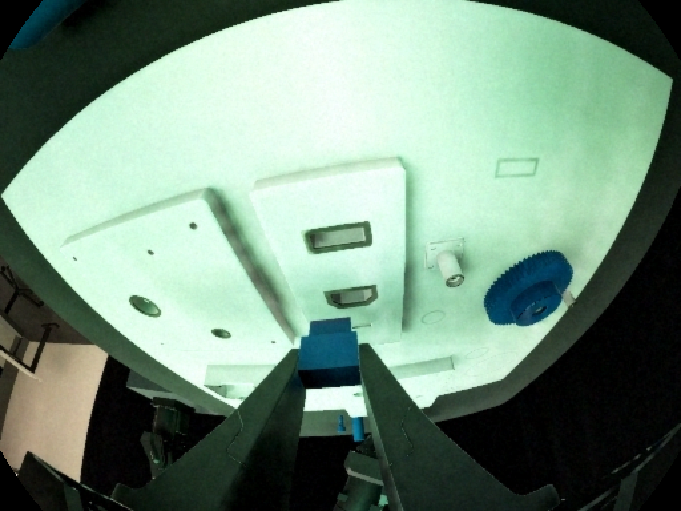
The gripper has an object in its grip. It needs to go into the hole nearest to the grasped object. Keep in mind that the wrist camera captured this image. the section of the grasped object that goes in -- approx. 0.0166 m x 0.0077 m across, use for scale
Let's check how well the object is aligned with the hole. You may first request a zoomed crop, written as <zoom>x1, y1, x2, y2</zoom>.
<zoom>230, 260, 410, 440</zoom>
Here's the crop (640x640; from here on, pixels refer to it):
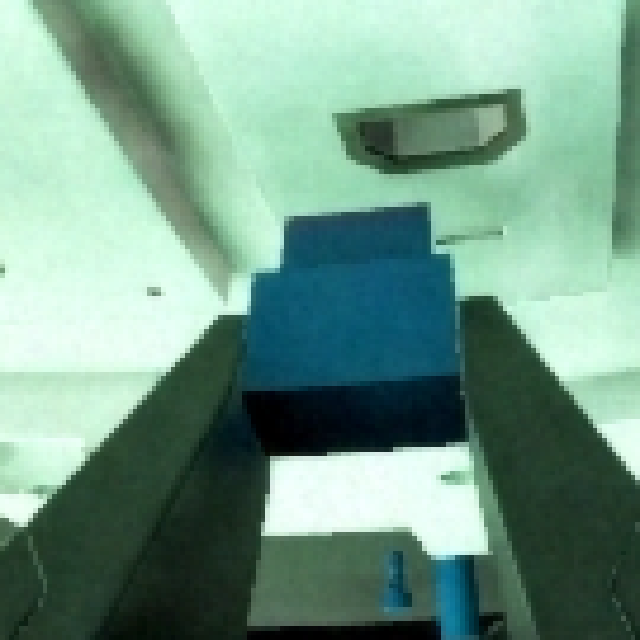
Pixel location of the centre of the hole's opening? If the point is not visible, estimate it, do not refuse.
(433, 137)
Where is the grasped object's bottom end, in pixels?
(362, 235)
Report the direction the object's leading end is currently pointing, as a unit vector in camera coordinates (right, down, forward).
[-0.01, -0.47, 0.88]
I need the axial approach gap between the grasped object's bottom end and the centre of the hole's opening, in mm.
16.1 mm
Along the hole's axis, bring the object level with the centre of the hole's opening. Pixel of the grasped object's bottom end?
(359, 124)
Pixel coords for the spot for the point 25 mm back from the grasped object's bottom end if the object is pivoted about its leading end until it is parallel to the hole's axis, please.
(369, 439)
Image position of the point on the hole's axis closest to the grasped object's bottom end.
(442, 245)
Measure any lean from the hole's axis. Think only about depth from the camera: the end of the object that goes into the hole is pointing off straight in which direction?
Away from the camera
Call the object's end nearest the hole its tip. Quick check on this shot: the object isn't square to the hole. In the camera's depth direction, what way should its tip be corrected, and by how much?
Toward the camera, 17°
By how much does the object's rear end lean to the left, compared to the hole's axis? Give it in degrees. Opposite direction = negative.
2
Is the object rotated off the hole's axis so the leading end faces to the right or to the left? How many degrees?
right, 2°
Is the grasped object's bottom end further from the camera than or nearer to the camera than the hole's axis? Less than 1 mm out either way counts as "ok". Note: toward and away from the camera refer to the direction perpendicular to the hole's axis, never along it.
nearer
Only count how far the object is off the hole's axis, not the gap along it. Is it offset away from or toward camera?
Toward
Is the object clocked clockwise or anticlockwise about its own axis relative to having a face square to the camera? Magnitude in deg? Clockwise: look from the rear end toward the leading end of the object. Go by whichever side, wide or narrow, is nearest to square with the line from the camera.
anticlockwise, 11°
